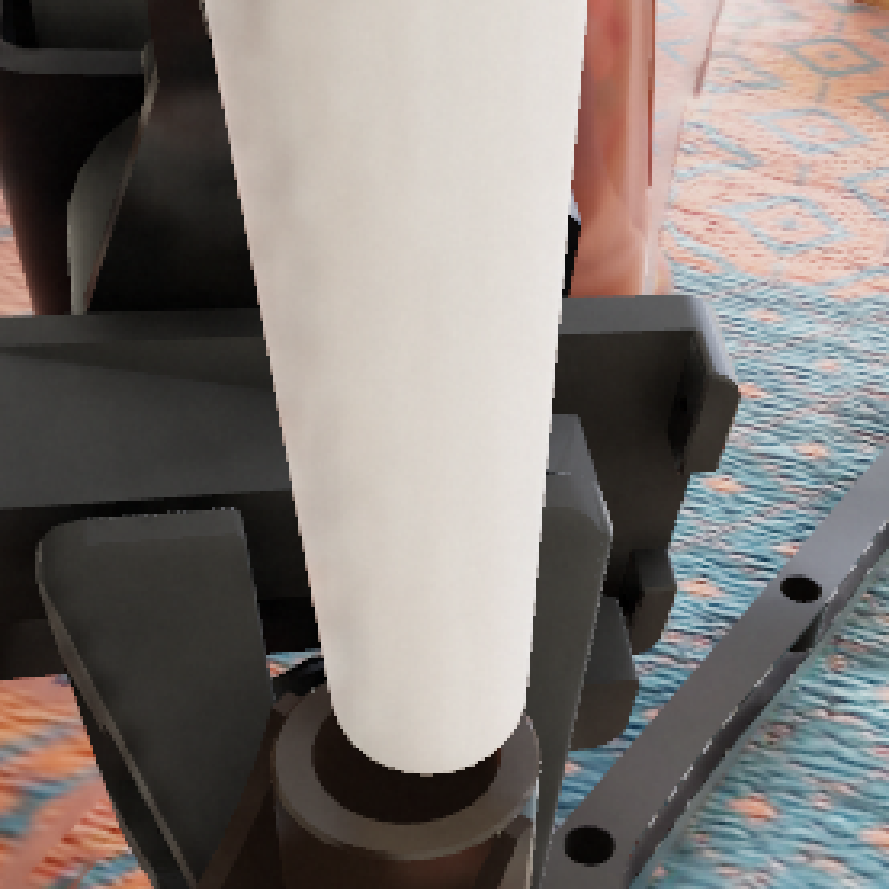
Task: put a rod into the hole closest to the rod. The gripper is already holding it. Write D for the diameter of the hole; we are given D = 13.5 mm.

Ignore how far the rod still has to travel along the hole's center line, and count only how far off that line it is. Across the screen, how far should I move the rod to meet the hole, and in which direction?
1.5 mm to the left
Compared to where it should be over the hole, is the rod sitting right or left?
right
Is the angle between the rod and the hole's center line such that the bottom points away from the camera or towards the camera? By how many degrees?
away, 17 degrees
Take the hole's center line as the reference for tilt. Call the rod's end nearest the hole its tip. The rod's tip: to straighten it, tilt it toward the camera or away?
Toward, by 17°.
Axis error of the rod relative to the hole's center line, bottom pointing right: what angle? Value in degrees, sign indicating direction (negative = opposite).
2
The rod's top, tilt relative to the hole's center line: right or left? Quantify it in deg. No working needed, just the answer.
left, 2 degrees
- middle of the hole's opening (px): (407, 751)
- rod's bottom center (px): (429, 685)
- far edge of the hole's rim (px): (408, 685)
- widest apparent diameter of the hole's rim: 190 px
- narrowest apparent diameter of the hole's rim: 138 px
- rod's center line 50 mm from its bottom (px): (404, 99)
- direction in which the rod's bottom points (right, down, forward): [-0.14, 0.44, 0.89]
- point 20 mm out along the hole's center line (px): (406, 540)
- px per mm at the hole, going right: 14.0
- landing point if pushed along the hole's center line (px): (429, 756)
